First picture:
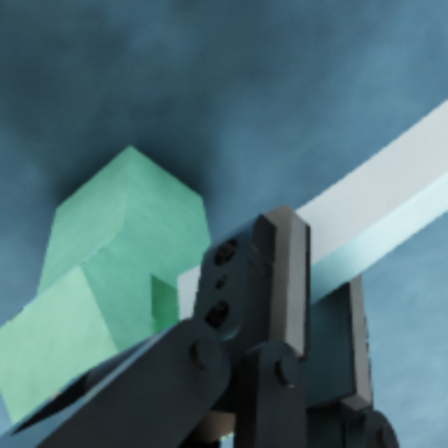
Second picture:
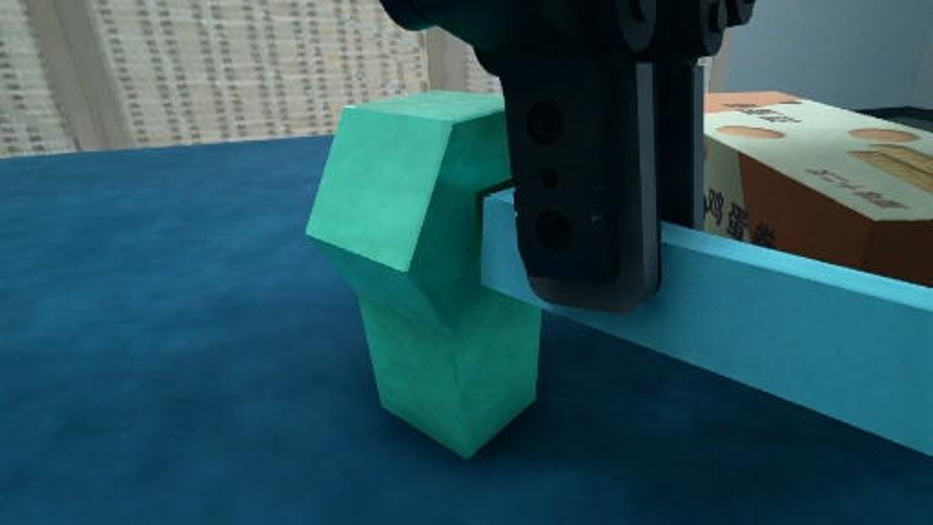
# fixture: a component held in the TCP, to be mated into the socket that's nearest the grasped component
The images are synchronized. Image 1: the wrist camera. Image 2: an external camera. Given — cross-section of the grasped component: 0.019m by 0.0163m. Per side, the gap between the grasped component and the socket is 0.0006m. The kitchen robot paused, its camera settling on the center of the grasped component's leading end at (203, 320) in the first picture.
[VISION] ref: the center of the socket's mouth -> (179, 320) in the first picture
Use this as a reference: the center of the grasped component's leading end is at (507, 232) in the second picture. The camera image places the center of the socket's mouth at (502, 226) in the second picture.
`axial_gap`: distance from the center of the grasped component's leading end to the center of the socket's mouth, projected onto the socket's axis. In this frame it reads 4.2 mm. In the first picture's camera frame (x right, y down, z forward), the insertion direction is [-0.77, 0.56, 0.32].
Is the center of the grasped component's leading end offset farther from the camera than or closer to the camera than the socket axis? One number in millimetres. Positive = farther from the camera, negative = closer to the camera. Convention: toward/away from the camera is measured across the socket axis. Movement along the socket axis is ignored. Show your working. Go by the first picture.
The first picture: leading end at (203, 320), socket at (179, 320)
The second picture: leading end at (507, 232), socket at (502, 226)
Let g be the gap along the axis, d the offset away from the first picture's camera, and s the offset downward in the first picture
s ≈ 3.3 mm
In the first picture it looks 4.6 mm out along the axis: 0.85 g + 0.53 d - 0.01 s = 4.6
In the second picture it looks 0.9 mm across the axis (down is positive): 0.96 d - 0.28 s = 0.9
Solving: g = 4.3 mm, d = 1.9 mm
=> +1.9
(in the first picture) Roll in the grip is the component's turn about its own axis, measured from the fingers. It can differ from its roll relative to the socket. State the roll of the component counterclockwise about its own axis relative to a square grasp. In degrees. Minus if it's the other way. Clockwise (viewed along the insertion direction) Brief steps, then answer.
Across its leading end, its midline runs from (178, 304) to (226, 335)
Square in the fingers, that would run from (178, 303) to (226, 336)
So it's rolled about 2° counterclockwise
=> +2
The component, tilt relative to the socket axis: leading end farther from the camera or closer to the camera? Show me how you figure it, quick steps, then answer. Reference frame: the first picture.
If it were straight, the component would be seen about 60° from end-on
It's seen about 62° from end-on
Its rear end leans 62 - 60 = 2° farther from the camera, so its leading end points closer to the camera
=> Closer
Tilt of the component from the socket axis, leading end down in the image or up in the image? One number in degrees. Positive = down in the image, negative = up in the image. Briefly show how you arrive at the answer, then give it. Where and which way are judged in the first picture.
Leading end at (203, 320)
50 mm back along its center line: (371, 200)
If it were straight, that would be at (370, 201)
The difference has a component of 0.8 px up in the image
At about 4.62 px/mm, that's 0.8 / 4.62 = 0.2 mm
Its rear end leans asin(0.2 / 50) = 0° that way
=> 0
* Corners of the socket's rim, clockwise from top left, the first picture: (150, 273), (201, 303), (208, 368), (152, 340)
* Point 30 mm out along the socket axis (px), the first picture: (274, 252)
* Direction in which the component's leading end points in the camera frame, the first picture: [-0.77, 0.57, 0.29]
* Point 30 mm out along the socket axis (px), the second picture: (627, 259)
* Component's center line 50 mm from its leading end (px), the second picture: (757, 310)
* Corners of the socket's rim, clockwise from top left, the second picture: (475, 192), (525, 172), (525, 254), (478, 281)
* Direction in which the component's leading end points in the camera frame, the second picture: [-0.74, -0.28, 0.61]
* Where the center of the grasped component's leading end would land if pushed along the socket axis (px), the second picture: (491, 227)
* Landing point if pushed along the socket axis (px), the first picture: (190, 329)
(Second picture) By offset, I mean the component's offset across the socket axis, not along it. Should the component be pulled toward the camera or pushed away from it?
pushed
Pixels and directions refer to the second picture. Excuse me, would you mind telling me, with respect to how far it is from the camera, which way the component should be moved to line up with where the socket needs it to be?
Farther from the camera
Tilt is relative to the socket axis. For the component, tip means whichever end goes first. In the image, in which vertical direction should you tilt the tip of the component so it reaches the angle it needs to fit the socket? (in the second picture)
Down
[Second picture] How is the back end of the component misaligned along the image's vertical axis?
Tilted down
